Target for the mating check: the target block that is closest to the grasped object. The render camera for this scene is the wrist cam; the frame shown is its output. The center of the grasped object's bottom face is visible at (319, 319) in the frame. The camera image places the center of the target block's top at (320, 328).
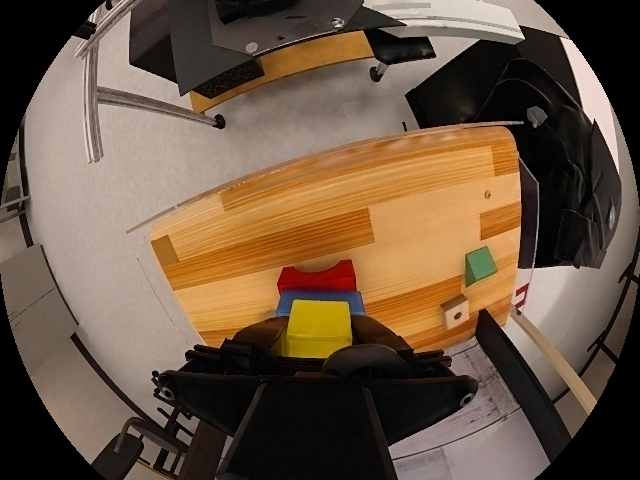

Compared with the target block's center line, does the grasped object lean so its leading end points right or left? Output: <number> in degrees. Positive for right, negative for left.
0
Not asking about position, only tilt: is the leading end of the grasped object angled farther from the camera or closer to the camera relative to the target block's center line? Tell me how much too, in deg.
0°
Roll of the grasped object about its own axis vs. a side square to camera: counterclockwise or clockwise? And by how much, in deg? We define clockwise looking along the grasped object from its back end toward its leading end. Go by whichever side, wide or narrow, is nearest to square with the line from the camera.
0°
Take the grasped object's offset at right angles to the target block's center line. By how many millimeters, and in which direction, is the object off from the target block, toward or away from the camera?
20.7 mm toward the camera
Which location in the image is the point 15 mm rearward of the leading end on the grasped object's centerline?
(319, 337)
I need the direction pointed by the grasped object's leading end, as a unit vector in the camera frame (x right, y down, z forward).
[0.02, -0.33, 0.94]
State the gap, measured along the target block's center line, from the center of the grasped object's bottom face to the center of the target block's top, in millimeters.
14.8
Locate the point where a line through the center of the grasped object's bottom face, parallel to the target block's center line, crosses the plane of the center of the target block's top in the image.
(320, 304)
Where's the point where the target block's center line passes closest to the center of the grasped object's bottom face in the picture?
(319, 343)
